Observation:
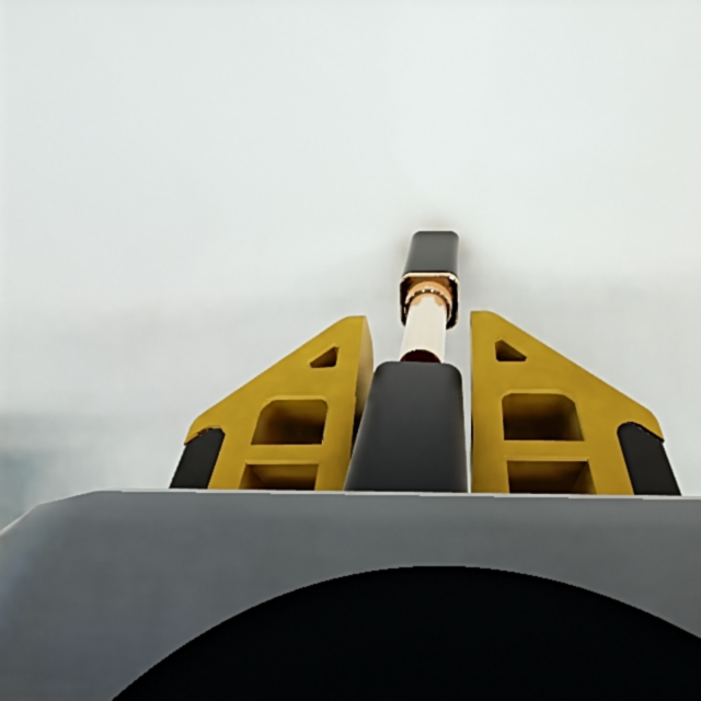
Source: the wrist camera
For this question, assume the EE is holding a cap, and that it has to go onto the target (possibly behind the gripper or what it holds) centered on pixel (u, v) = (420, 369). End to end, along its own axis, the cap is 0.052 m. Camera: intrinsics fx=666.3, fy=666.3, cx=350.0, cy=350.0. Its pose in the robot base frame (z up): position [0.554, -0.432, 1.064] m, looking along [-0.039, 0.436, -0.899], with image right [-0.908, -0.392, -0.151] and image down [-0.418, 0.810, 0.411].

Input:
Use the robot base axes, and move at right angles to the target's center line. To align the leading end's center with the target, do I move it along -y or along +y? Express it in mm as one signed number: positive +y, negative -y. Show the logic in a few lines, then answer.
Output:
Move right ≈ -0.1 mm, along [-0.94, -0.33, 0.00]
Move to the far side ≈ 4.5 mm, along [-0.33, 0.94, 0.00]
y: -0.1 × -0.33 + 4.5 × 0.94 = 4.3 mm
So: 4.3

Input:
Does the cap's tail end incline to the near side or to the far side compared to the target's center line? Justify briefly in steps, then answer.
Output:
If it were straight, the cap would be seen about 29° from end-on
It's seen about 25° from end-on
Its tail end leans 29 - 25 = 4° to the near side, so its leading end points to the far side
So: near side

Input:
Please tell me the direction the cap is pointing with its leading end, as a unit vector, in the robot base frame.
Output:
[-0.01, 0.07, -1.00]

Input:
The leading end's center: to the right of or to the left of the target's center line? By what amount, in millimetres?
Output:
right, 0.1 mm

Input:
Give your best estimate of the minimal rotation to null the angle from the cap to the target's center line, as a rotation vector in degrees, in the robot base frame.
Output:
[-4, -1, 0]

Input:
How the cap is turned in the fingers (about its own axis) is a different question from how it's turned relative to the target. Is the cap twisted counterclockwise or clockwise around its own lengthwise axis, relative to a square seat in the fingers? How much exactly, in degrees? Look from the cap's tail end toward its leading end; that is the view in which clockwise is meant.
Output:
clockwise, 3°

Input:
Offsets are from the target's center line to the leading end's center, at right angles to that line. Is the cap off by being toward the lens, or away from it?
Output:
Toward the lens, 4.5 mm.

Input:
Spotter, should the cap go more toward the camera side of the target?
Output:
No
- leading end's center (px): [416, 402]
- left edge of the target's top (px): [397, 366]
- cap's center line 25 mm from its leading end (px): [409, 480]
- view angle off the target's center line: 26°
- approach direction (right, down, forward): [0.15, -0.41, 0.90]
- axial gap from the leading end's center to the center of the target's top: 21.9 mm
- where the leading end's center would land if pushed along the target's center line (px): [423, 349]
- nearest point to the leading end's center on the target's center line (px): [413, 425]
